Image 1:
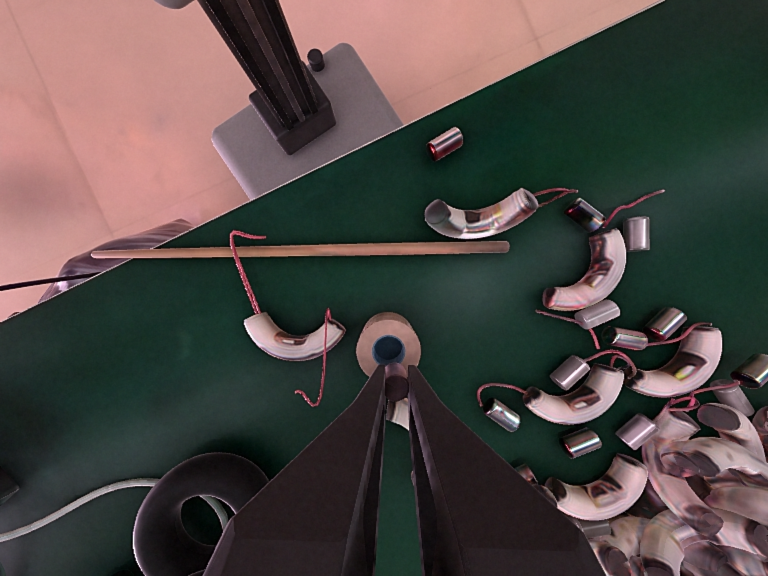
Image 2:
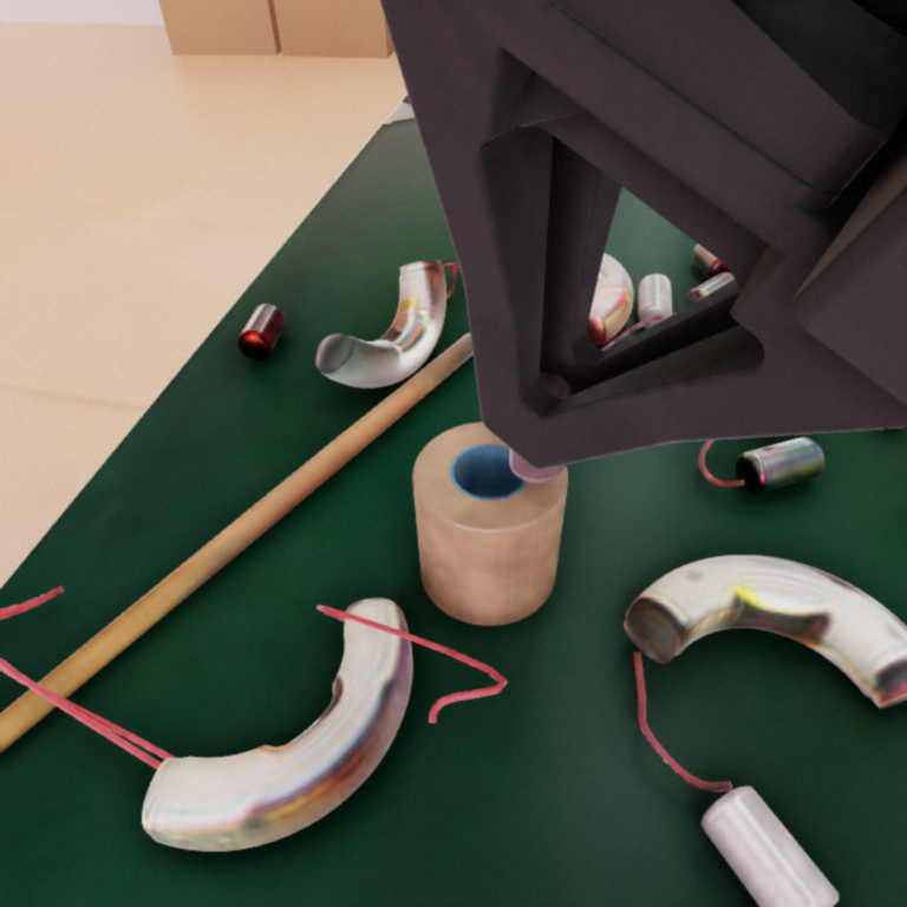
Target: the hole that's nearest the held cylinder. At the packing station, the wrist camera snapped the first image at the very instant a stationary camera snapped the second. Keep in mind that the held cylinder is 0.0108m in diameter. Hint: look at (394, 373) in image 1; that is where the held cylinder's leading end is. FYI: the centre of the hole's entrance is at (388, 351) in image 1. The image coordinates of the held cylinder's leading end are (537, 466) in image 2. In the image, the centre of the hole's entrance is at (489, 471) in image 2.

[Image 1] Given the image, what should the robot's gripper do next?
Shift the held cylinder 1.9 mm left and 9.4 mm to the near side. Then push it straight in.
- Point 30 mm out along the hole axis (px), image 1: (389, 372)
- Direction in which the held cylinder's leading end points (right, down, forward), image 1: [0.01, 0.01, 1.00]
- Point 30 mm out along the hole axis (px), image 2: (492, 347)
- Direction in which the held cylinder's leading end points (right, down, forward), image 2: [0.04, 0.74, 0.67]
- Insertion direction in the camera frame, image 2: [0.02, 0.73, 0.68]
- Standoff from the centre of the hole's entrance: 4.4 mm
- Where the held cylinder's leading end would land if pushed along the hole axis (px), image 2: (535, 482)
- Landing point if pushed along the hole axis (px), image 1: (394, 370)
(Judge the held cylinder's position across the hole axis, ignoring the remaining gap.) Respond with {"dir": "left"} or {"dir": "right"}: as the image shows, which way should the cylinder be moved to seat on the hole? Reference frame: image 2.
{"dir": "left"}
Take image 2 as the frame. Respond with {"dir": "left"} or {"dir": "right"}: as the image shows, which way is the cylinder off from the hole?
{"dir": "right"}
